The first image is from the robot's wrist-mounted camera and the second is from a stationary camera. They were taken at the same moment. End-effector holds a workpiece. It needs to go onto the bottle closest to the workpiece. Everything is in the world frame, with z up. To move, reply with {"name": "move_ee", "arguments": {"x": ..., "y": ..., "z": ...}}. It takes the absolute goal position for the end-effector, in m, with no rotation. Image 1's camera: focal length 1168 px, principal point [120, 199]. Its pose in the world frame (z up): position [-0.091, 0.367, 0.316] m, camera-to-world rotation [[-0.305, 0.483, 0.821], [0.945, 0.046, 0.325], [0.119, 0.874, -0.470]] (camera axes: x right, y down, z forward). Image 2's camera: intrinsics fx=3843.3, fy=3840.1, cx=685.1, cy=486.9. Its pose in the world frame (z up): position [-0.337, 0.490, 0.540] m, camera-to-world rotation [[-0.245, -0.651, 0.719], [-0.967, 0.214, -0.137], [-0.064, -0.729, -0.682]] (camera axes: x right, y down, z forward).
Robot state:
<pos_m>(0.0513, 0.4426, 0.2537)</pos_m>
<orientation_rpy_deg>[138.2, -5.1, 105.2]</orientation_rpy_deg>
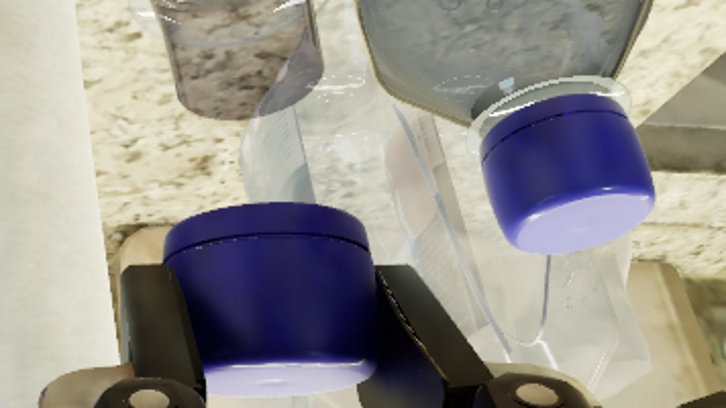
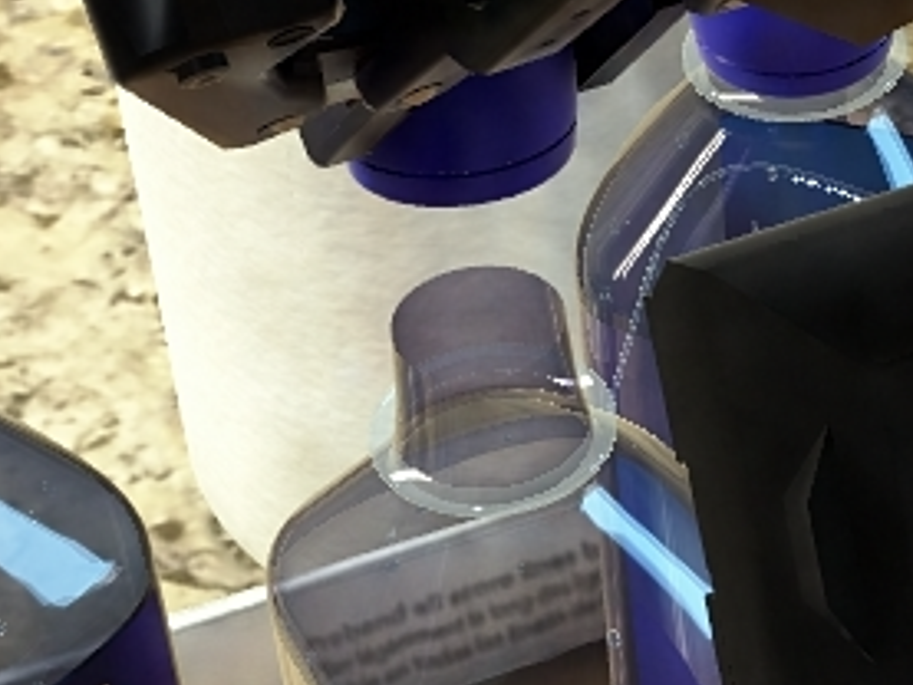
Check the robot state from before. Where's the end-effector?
(0.0513, 0.4426, 0.2537)

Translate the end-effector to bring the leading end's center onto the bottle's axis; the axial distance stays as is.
{"name": "move_ee", "arguments": {"x": 0.0482, "y": 0.4437, "z": 0.2537}}

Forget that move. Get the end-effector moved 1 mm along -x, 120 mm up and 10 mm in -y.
{"name": "move_ee", "arguments": {"x": 0.0503, "y": 0.4326, "z": 0.3737}}

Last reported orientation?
[138.2, -5.1, 105.2]
